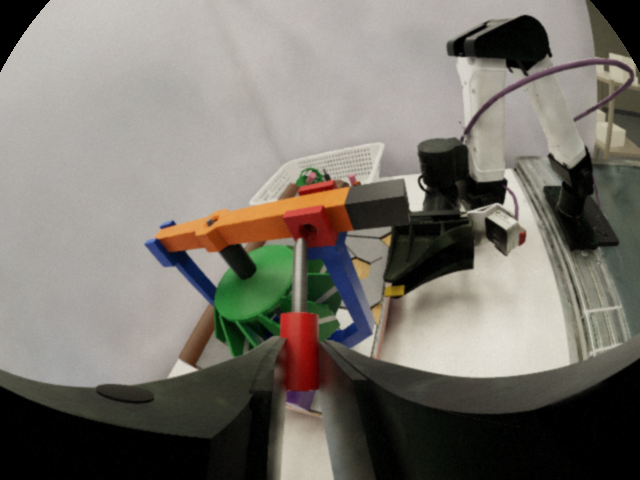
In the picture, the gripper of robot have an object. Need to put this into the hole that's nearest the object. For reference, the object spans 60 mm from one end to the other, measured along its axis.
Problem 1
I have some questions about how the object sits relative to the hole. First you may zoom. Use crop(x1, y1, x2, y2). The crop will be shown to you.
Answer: crop(230, 220, 330, 320)
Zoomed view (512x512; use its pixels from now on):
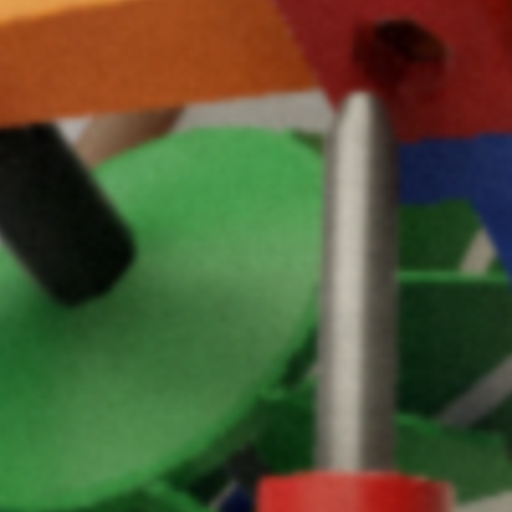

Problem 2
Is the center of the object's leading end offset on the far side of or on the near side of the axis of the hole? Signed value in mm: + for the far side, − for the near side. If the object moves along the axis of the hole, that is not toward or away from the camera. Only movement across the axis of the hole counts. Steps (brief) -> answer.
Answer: Leading end at [362, 99], hole at [401, 59]
Gap along the axis ≈ 2.6 mm
Pushed straight in, it lands at [372, 78]
Its miss has a component of 28.6 px to the far side
Scale that way ≈ 8.32 px/mm
Offset = 28.6 / 8.32 = 3.4 mm
=> 3.4

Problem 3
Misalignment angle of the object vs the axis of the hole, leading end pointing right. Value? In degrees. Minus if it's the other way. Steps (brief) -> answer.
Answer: Leading end at [362, 99]
30 mm back along its center line: [355, 461]
If it were straight, that would be at [228, 396]
The difference has a component of 147.3 px right
At about 14.04 px/mm, that's 147.3 / 14.04 = 10.5 mm
Its tail end leans asin(10.5 / 30) = 20° that way, so its leading end points left
=> -20

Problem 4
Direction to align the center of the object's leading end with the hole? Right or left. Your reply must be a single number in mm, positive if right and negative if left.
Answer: 1.6

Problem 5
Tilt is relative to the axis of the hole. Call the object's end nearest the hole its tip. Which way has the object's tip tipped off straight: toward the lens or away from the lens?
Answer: Toward the lens, by 14°.

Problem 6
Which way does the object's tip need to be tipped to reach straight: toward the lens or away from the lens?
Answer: Away from the lens, by 14°.

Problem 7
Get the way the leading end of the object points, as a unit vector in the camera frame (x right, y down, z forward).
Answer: [-0.01, -0.90, 0.44]
